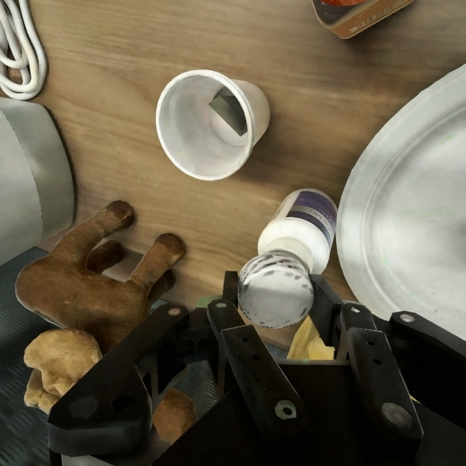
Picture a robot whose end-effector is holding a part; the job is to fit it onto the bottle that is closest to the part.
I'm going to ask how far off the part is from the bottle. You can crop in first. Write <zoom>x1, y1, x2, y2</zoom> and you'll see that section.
<zoom>200, 210, 330, 340</zoom>
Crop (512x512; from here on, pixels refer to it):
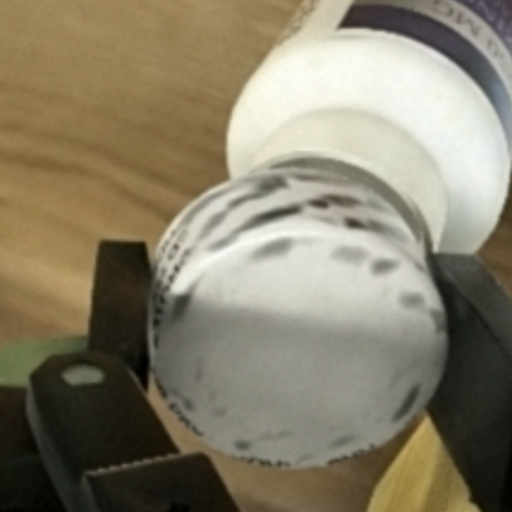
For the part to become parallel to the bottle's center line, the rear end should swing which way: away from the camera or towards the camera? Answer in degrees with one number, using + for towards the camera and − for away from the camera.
-12
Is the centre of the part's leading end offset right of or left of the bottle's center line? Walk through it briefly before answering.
Leading end at [283, 282], bottle at [328, 240]
Gap along the axis ≈ 11.3 mm
Pushed straight on, it lands at [304, 238]
Its miss has a component of 21.8 px left
Scale that way ≈ 6.8 px/mm
Offset = 21.8 / 6.8 = 3.2 mm
Answer: left
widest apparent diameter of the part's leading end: 270 px
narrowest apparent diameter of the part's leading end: 225 px
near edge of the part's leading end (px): [326, 165]
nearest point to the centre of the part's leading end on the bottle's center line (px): [308, 284]
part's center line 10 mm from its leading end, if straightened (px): [263, 325]
